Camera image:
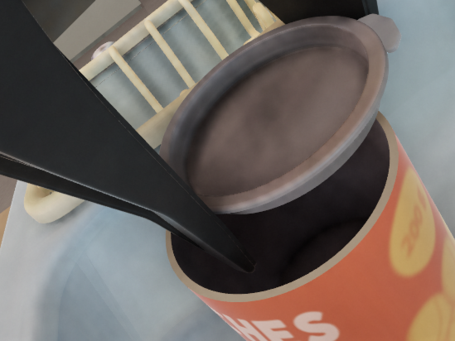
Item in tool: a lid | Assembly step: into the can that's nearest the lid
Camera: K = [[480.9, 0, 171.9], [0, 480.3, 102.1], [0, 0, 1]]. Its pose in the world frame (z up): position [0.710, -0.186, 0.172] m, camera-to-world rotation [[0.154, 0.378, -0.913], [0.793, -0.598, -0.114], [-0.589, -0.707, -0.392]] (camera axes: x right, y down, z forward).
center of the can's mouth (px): (268, 183)

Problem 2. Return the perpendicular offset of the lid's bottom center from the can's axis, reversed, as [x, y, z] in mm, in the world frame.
[15.4, -10.2, 0.0]

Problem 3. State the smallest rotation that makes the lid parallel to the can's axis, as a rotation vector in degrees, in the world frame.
[-2, -3, 0]

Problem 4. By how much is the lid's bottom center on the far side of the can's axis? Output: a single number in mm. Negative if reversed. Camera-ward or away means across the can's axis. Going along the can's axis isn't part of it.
15.3

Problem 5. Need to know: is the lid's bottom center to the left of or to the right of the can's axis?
right

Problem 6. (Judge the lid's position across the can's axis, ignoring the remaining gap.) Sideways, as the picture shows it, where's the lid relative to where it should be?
Too far right

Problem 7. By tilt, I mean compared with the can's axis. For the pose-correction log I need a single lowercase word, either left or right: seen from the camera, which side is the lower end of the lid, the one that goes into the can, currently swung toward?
right

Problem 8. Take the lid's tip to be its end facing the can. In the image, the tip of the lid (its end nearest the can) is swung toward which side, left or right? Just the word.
right
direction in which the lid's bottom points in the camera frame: [0.61, 0.67, 0.44]

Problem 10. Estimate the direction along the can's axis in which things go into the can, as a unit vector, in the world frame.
[0.00, 0.00, -1.00]

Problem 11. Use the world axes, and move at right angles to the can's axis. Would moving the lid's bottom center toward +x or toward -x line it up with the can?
+x

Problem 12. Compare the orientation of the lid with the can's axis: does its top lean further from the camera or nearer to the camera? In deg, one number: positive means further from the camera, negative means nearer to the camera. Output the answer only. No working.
-3

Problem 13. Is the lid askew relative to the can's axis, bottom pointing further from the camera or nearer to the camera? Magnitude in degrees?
3° further

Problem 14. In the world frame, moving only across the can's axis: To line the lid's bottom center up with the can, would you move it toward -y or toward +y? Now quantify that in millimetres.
10.2 mm -y
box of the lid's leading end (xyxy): [187, 46, 381, 214]
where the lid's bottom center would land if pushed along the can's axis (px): (279, 131)
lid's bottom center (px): (273, 122)
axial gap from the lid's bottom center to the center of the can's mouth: 3.5 mm
